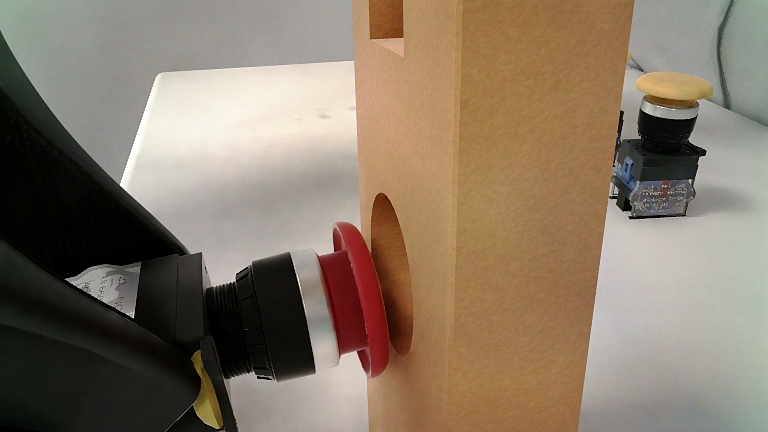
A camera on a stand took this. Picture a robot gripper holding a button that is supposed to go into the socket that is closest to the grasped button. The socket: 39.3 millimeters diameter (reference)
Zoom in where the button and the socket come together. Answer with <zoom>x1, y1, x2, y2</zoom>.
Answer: <zoom>150, 60, 490, 400</zoom>
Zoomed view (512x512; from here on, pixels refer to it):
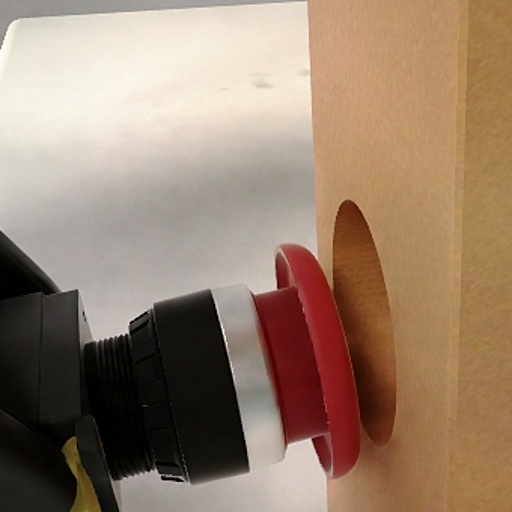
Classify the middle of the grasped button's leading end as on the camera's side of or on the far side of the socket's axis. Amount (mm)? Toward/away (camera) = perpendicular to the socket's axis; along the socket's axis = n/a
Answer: 3.0 mm to the far side
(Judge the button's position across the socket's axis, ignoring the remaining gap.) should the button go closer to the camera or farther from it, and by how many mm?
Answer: closer to the camera, 3.0 mm
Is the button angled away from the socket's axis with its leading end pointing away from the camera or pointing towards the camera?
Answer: towards
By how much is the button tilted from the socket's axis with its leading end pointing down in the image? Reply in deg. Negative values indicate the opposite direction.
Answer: -5
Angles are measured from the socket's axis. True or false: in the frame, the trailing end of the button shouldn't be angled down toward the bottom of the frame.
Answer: True
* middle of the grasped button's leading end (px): (337, 352)
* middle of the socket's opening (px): (360, 322)
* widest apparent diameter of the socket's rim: 248 px
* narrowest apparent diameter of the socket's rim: 54 px
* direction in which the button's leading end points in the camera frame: [0.96, -0.21, 0.19]
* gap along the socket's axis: 3.9 mm
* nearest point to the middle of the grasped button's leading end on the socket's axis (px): (336, 325)
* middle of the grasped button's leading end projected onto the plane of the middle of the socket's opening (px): (360, 348)
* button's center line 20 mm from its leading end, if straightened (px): (212, 370)
